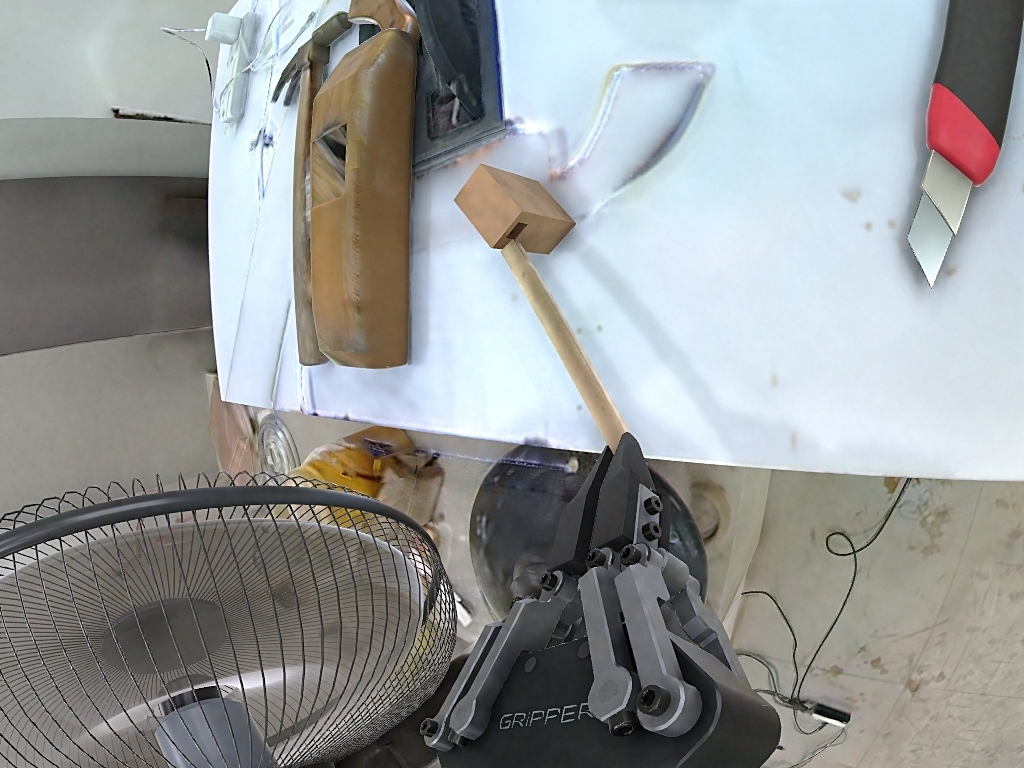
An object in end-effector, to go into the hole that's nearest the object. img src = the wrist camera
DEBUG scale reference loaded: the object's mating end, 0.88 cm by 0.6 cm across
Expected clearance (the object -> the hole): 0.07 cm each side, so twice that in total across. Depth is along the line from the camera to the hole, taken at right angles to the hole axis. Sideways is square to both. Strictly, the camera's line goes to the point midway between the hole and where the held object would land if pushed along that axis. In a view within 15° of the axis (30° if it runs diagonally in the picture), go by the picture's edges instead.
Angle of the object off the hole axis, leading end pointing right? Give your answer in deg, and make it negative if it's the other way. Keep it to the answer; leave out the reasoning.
6
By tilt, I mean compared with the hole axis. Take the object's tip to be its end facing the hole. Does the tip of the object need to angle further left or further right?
Further left
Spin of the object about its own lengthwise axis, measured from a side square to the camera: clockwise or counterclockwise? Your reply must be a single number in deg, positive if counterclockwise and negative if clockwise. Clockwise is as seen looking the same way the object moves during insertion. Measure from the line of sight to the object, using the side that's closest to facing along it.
21
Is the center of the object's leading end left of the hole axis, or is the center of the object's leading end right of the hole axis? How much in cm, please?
left, 0.70 cm
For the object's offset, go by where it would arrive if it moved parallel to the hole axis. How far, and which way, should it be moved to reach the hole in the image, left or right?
7.0 mm right
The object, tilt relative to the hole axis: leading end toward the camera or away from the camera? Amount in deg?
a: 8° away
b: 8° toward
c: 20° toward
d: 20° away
a
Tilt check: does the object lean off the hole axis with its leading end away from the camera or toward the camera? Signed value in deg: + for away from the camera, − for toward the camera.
8
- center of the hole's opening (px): (516, 231)
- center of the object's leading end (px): (510, 246)
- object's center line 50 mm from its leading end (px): (560, 332)
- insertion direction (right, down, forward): [-0.55, -0.80, 0.26]
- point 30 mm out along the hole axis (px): (554, 277)
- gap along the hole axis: 0.37 cm
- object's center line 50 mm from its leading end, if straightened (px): (574, 329)
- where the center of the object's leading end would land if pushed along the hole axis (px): (505, 241)
